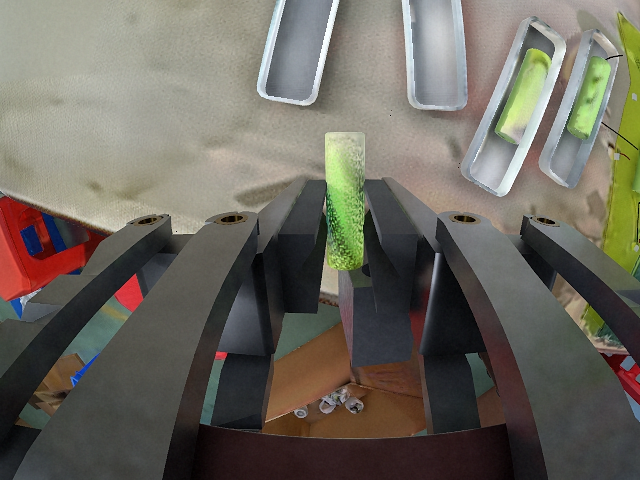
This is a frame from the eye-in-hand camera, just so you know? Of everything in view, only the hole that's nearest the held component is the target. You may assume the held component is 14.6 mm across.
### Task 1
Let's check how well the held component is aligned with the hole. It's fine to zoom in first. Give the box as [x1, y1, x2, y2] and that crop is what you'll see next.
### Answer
[250, 120, 470, 340]
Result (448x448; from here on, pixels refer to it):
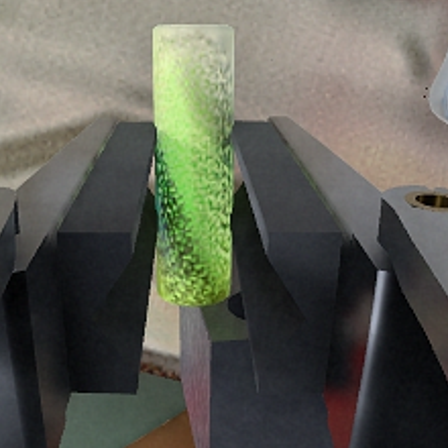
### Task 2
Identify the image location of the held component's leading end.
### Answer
(193, 293)
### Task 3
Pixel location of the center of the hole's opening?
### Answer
(267, 304)
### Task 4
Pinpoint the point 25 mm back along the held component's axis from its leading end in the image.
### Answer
(194, 170)
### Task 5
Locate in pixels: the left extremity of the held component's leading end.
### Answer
(156, 292)
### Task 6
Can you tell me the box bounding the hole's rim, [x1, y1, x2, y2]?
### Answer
[226, 287, 307, 324]
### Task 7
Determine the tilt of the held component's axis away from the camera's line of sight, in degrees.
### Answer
68
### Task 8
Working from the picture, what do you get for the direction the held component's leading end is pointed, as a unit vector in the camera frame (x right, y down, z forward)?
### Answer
[0.02, 0.95, 0.31]
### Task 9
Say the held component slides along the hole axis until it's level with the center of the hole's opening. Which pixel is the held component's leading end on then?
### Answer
(193, 311)
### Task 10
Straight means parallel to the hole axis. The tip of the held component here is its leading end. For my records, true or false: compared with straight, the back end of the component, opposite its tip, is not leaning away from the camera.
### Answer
False
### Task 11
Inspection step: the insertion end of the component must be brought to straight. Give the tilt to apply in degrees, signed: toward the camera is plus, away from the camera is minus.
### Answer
-3°
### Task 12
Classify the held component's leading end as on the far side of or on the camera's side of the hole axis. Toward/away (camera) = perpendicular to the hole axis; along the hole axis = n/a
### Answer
camera's side
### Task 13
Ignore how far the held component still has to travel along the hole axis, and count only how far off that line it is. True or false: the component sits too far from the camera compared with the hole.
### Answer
False
